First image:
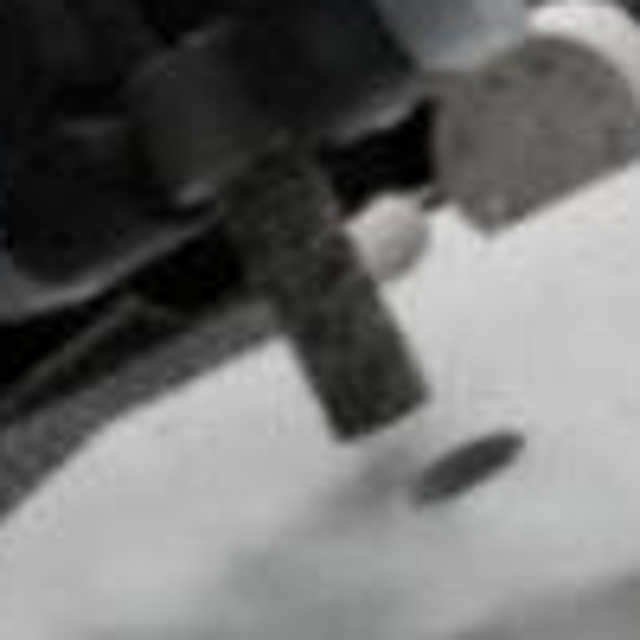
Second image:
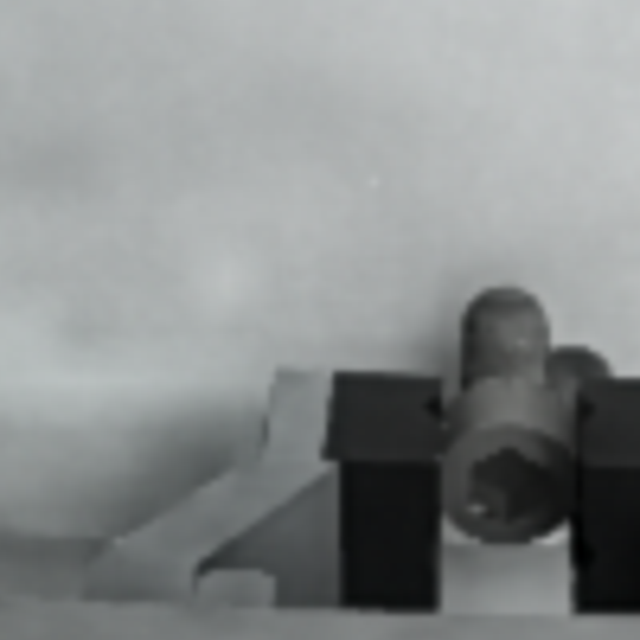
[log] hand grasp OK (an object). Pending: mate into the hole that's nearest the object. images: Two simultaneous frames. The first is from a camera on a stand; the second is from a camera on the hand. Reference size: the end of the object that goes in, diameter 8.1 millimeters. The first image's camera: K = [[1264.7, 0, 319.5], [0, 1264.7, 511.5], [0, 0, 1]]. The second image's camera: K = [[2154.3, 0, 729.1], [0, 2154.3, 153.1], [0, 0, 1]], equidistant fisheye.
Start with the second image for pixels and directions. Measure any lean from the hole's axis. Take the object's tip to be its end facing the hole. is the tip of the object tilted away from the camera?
yes

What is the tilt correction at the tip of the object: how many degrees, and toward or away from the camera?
9° toward the camera

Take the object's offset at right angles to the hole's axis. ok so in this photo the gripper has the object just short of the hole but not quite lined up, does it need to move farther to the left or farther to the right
farther to the right

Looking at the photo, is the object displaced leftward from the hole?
Yes

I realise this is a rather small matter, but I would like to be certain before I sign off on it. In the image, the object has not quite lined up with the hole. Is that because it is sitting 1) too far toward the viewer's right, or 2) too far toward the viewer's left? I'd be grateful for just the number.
2

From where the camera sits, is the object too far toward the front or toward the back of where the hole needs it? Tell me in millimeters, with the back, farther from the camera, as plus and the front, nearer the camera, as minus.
-9.8 mm

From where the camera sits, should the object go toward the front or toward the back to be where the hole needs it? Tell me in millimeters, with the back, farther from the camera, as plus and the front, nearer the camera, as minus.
+9.8 mm

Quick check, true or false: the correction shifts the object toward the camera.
False
